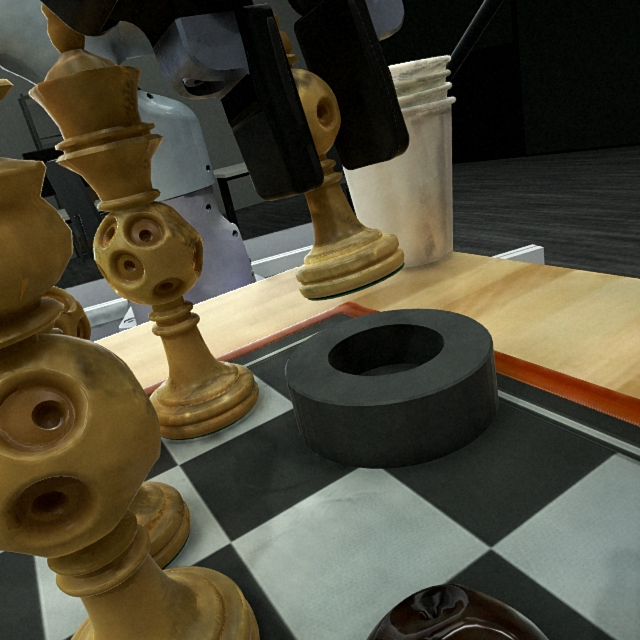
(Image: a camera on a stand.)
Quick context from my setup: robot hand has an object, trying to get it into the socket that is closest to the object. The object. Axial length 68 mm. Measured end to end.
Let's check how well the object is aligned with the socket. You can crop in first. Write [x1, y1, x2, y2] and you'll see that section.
[240, 120, 530, 410]
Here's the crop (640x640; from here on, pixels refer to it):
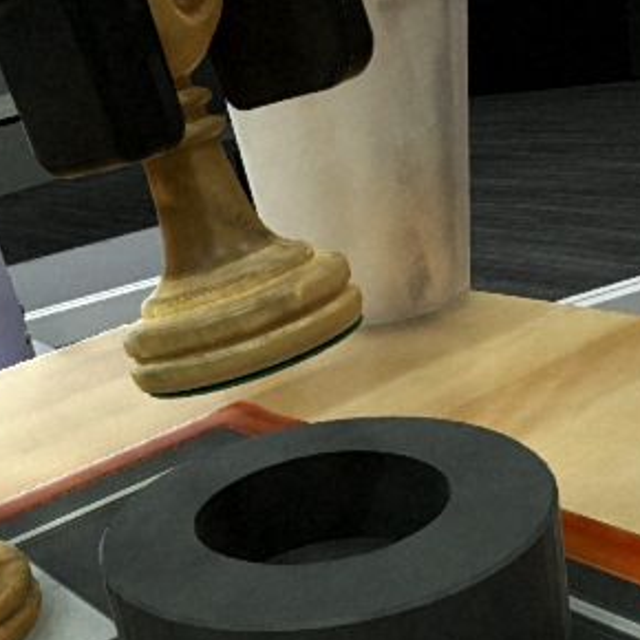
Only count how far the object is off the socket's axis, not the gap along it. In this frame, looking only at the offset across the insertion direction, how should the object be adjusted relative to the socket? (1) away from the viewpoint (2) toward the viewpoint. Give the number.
1
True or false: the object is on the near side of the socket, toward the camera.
True
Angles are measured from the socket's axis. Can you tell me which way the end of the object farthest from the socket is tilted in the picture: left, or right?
Left
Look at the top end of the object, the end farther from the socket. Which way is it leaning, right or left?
Left
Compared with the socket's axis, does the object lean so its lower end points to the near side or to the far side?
near side
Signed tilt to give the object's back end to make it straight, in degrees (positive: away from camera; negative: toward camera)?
-5°
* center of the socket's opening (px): (319, 504)
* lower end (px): (250, 353)
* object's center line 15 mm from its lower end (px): (209, 235)
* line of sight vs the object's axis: 78°
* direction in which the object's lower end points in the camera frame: [0.34, 0.90, 0.26]
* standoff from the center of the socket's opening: 22.2 mm
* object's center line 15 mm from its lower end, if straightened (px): (227, 232)
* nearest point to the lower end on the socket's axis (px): (290, 341)
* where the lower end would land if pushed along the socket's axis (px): (282, 517)
